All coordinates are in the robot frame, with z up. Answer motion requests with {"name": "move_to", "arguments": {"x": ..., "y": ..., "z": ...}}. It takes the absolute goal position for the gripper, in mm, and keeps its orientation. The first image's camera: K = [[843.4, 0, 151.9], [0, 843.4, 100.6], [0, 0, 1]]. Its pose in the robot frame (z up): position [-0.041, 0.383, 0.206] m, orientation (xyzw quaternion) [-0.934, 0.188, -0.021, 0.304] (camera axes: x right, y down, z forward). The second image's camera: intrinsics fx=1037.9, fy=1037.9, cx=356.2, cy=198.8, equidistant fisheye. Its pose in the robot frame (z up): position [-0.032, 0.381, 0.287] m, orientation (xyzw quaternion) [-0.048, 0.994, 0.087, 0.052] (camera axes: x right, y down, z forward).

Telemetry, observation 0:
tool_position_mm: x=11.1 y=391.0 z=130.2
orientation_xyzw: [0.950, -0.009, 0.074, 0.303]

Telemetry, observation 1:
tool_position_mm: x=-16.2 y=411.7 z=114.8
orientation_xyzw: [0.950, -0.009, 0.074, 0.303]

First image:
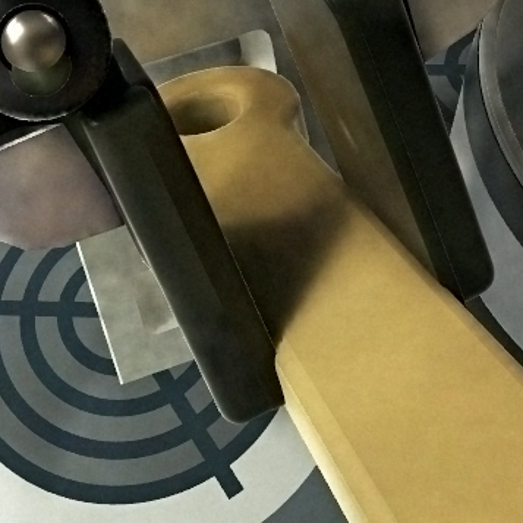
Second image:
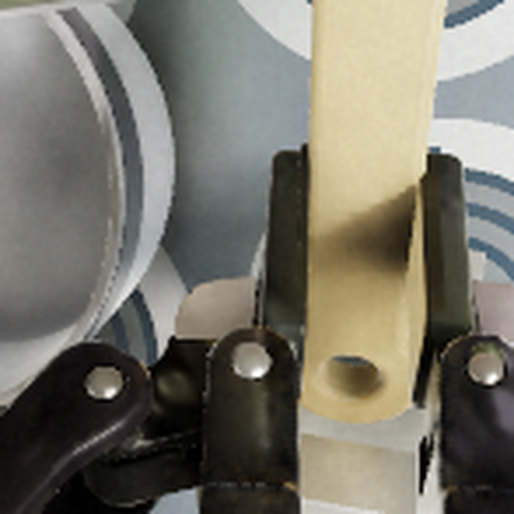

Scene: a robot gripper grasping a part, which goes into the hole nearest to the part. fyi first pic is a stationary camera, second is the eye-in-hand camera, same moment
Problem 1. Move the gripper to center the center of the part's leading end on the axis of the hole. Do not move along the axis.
{"name": "move_to", "arguments": {"x": -16.0, "y": 412.1, "z": 115.5}}
